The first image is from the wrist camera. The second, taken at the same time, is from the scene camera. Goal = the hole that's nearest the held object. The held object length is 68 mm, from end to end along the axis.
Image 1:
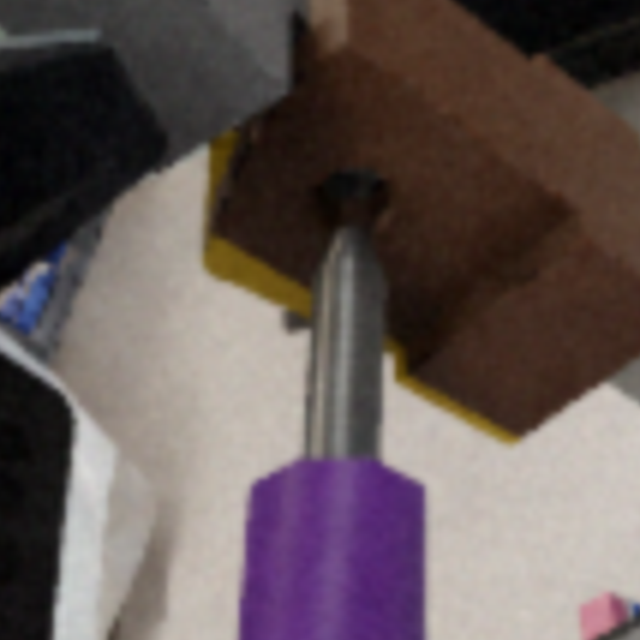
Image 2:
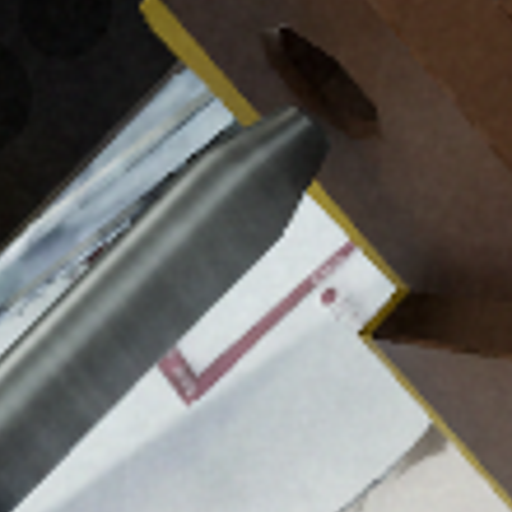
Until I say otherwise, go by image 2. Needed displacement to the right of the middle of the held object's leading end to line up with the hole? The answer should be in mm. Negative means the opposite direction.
-1.2
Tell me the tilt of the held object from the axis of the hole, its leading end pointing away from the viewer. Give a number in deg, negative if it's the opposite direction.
-8
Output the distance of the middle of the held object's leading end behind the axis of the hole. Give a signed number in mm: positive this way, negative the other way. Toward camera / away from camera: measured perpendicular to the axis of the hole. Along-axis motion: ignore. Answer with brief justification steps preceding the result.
Image 2: leading end at [311, 123], hole at [321, 82]
Image 1: leading end at [351, 236], hole at [352, 202]
Let g be the gap along the axis, d the offset away from image 2's camera, and s the offset to the right in image 2
s ≈ 1.2 mm
In image 2 it looks 2.1 mm out along the axis: 0.95 g + 0.33 d = 2.1
In image 1 it looks 3.3 mm out along the axis: 0.66 g + 0.68 d + 0.32 s = 3.3
Solving: g = 1.1 mm, d = 3.2 mm
Answer: 3.2
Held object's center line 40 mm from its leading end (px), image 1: [335, 605]
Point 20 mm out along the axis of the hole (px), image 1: [362, 352]
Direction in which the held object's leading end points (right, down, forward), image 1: [-0.01, -0.78, 0.63]
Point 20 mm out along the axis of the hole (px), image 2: [91, 329]
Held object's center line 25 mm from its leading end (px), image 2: [14, 425]
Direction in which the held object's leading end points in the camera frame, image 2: [0.70, -0.71, -0.01]
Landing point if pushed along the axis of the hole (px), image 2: [323, 109]
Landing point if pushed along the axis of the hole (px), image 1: [351, 228]
